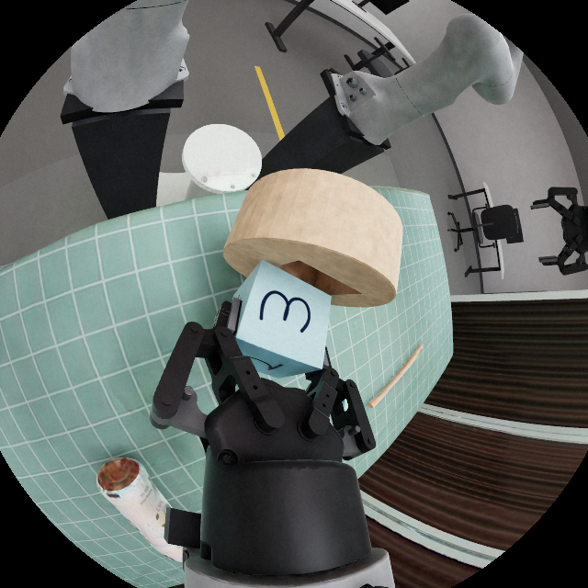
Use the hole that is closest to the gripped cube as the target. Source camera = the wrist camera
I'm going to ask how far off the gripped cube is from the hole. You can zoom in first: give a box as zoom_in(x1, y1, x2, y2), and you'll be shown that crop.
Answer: zoom_in(150, 210, 400, 460)
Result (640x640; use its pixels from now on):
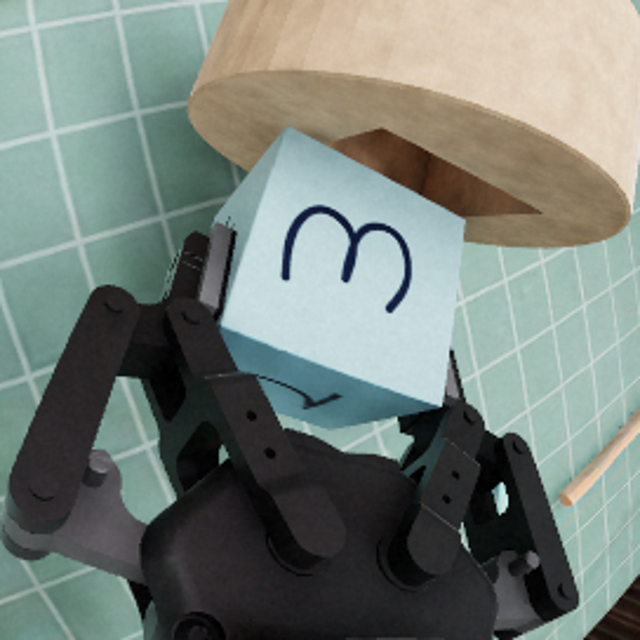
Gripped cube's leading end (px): [331, 217]
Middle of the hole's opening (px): [403, 183]
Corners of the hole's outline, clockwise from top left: [273, 158], [382, 127], [544, 213], [415, 219]
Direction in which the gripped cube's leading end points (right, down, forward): [0.18, -0.82, 0.55]
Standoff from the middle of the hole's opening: 15 mm
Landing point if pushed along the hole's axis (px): [342, 177]
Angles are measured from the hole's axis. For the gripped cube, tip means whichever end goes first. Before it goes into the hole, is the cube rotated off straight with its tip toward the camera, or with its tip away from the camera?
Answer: It's rotated with its tip away from the camera.
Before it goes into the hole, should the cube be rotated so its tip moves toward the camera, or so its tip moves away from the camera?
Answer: It should be rotated so its tip moves toward the camera.
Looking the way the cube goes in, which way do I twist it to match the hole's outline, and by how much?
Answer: Clockwise, 8°
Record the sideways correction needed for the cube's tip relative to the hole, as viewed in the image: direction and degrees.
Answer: Right, 2°
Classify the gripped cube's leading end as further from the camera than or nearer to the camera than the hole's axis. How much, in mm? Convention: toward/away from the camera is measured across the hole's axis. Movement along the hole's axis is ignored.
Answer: Unclear from this view: probably between 6 mm further and 18 mm further. A closer look or another angle would help.
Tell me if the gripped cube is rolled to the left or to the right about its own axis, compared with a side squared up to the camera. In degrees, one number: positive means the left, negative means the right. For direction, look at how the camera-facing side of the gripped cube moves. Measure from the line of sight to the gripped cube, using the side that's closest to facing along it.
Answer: -21
